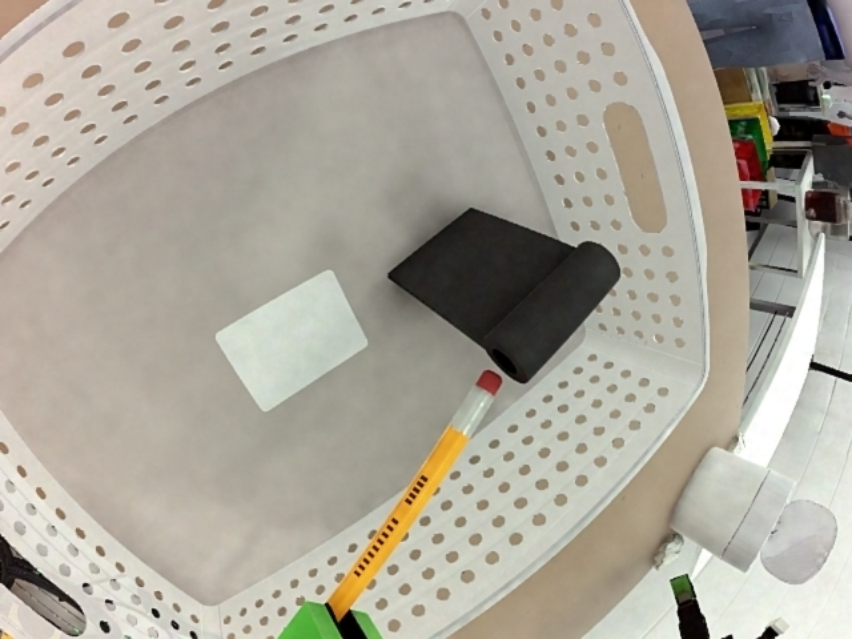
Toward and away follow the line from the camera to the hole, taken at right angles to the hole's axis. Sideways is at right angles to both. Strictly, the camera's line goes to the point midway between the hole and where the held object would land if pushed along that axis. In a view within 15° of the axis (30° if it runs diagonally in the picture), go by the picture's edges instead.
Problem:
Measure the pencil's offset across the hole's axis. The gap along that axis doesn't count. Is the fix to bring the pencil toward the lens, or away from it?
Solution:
Toward the lens, 5 mm.
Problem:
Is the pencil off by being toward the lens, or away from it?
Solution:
Away from the lens, 5 mm.
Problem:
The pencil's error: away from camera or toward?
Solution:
Away from the camera.
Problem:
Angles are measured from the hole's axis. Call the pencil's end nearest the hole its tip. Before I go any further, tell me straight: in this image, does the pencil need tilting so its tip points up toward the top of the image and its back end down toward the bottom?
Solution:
No
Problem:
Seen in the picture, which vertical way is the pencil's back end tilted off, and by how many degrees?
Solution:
Down, 15°
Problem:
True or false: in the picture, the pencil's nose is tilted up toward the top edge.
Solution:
True
